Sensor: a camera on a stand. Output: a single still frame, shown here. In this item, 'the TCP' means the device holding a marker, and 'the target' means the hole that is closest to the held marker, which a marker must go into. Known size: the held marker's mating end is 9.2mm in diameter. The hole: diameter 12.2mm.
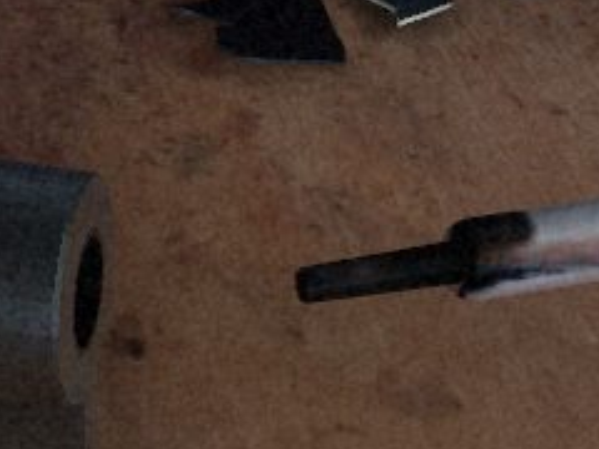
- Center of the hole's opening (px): [89, 292]
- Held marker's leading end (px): [297, 286]
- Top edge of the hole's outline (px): [95, 235]
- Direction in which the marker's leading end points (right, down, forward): [-0.96, 0.19, -0.20]

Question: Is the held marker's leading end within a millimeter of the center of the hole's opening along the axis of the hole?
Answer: No
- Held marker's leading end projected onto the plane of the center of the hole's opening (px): [93, 256]
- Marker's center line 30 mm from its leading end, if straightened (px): [574, 326]

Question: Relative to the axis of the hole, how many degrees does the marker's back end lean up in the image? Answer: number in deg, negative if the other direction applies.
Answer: 16

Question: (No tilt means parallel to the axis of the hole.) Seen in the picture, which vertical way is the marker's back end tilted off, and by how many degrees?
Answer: Up, 16°

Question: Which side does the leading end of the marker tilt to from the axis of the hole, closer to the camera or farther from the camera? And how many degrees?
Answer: Closer, 16 deg
